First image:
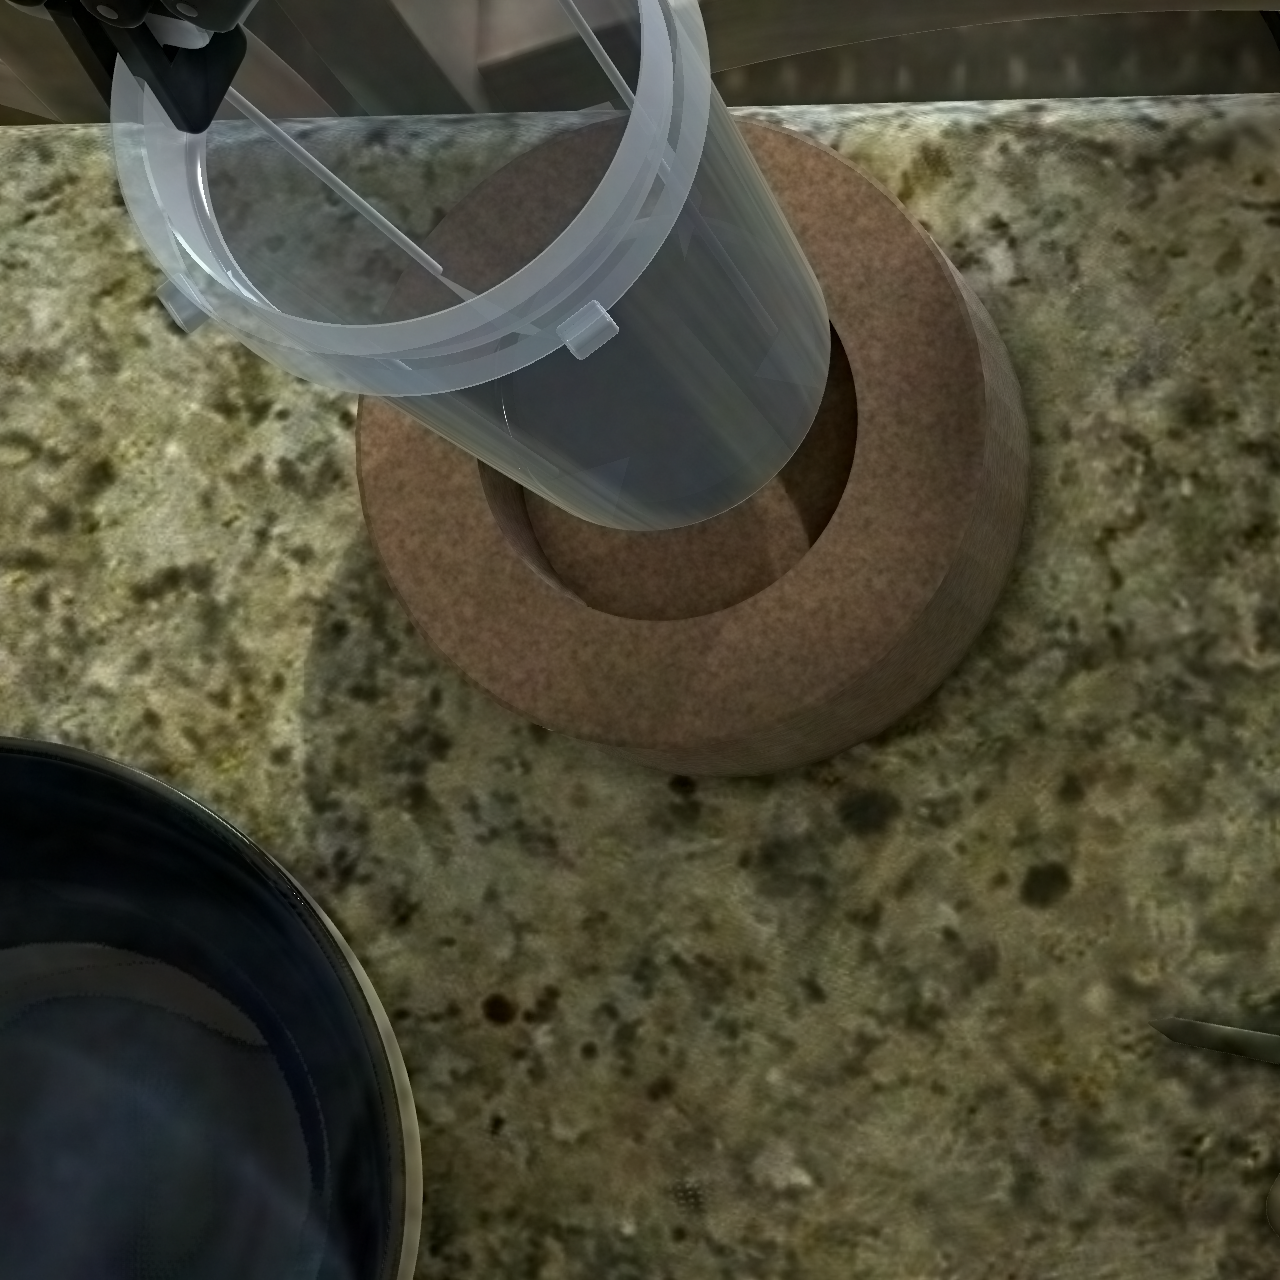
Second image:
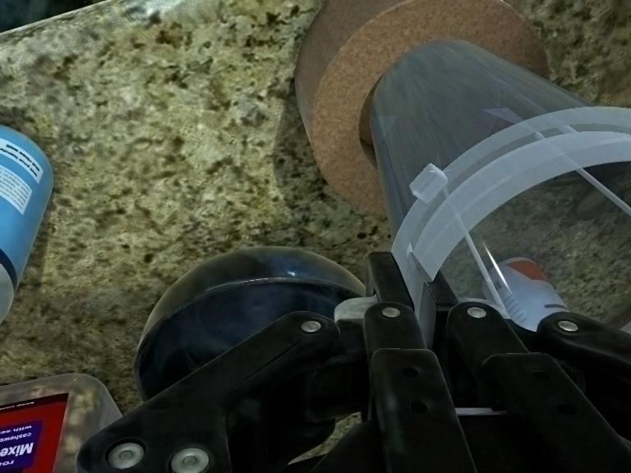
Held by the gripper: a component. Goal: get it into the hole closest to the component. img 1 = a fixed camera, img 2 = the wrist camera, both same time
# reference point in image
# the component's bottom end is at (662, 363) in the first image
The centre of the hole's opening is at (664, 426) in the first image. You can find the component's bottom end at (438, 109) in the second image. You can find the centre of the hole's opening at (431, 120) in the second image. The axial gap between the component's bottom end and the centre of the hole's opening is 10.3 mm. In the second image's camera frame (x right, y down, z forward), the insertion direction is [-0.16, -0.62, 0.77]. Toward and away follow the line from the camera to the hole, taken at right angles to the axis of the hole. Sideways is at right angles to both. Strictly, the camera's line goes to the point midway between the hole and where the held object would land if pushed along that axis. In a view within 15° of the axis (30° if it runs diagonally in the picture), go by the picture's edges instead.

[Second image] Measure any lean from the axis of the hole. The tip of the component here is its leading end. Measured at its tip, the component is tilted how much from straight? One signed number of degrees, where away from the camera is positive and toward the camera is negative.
+8°
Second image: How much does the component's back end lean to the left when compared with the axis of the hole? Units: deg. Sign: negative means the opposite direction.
1
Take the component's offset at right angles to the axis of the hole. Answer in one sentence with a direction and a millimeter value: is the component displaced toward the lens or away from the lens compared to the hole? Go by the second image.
It is displaced 9 mm toward the lens.
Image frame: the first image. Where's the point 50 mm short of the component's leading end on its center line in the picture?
(586, 283)
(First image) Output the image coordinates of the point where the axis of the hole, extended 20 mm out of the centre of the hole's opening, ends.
(641, 408)
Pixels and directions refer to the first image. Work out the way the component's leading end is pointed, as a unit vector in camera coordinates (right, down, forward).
[0.30, 0.25, 0.92]
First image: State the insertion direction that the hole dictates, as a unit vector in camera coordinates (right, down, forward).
[0.24, 0.13, 0.96]
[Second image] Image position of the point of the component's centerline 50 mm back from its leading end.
(466, 149)
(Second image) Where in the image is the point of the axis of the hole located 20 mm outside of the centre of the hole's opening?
(443, 137)
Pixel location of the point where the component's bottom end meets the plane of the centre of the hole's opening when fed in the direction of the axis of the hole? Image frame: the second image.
(432, 101)
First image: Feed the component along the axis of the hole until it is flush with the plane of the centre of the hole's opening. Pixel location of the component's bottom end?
(673, 373)
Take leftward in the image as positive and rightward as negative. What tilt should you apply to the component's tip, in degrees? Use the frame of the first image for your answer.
4°
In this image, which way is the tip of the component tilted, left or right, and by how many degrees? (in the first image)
Right, 4 degrees
